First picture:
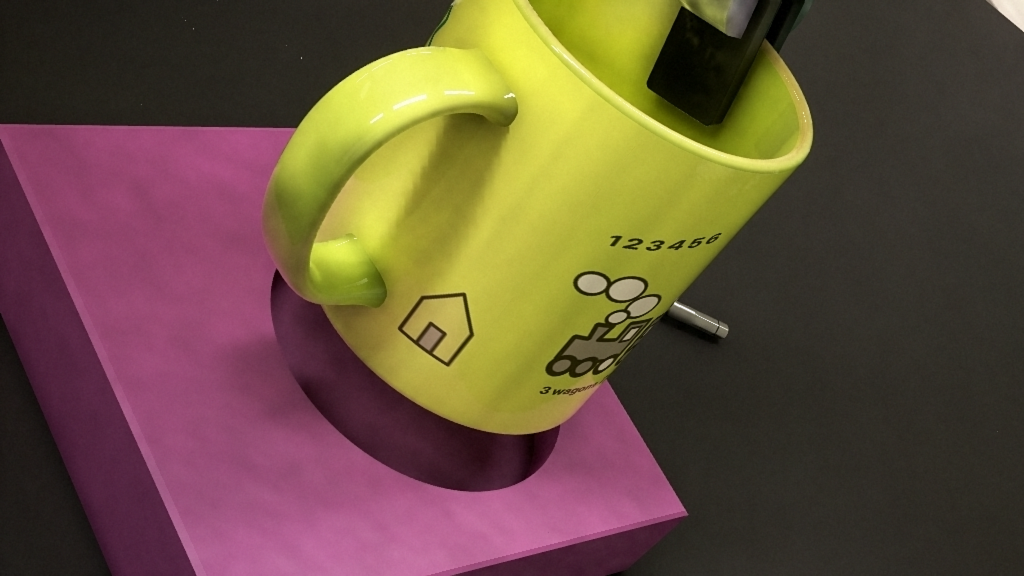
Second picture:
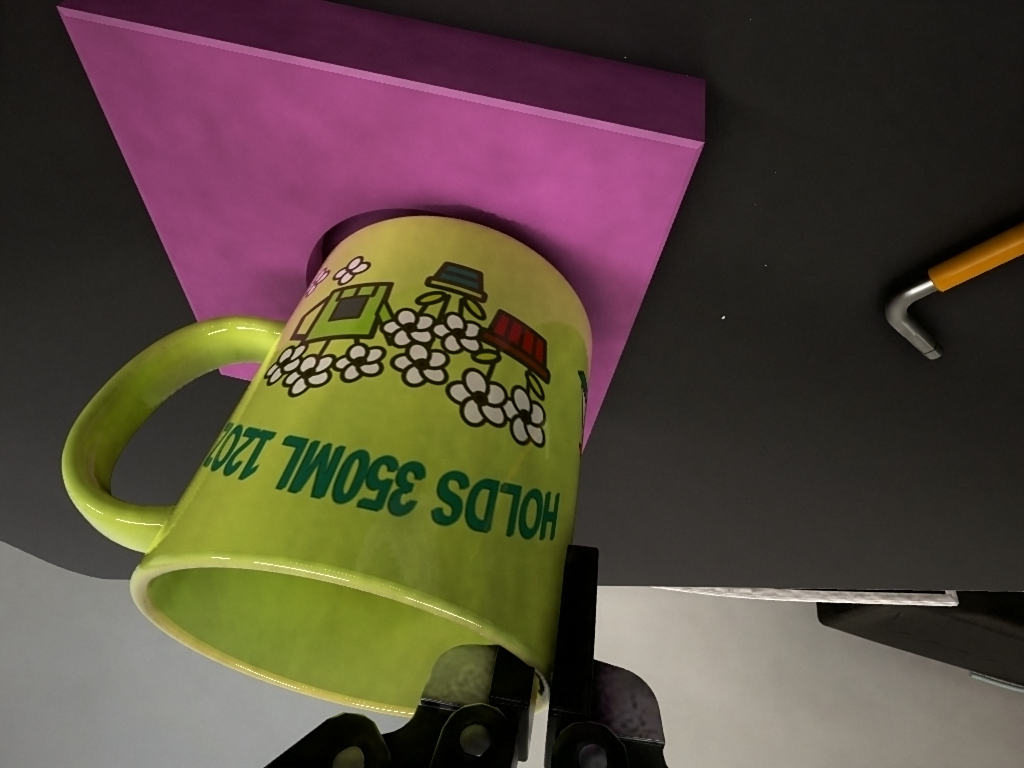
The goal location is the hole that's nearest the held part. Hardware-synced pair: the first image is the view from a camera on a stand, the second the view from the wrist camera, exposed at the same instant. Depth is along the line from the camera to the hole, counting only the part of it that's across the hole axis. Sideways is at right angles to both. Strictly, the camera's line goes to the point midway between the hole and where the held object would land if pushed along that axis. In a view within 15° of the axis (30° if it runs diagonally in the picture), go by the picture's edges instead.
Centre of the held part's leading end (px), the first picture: (449, 308)
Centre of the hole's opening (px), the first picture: (421, 349)
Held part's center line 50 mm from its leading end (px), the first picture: (553, 173)
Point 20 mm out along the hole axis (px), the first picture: (461, 302)
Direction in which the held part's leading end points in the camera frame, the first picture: [-0.52, 0.66, 0.54]
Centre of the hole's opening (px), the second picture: (435, 321)
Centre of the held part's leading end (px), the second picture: (453, 332)
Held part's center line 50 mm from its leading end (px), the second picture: (408, 470)
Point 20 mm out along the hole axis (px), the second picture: (417, 368)
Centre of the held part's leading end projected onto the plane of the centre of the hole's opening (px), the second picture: (460, 313)
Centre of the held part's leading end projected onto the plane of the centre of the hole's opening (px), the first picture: (433, 327)
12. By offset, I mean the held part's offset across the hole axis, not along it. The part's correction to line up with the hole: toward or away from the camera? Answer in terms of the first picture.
Toward
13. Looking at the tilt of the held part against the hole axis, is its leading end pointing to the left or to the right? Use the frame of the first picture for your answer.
Right
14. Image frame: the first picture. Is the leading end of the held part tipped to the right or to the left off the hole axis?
Right
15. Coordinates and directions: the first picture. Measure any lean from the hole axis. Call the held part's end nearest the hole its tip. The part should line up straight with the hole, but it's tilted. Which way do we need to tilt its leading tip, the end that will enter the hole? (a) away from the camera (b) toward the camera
a
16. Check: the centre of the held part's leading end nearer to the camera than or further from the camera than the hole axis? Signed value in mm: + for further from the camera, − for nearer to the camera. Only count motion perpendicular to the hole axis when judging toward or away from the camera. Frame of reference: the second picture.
-7.8
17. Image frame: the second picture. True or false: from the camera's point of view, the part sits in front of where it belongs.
True
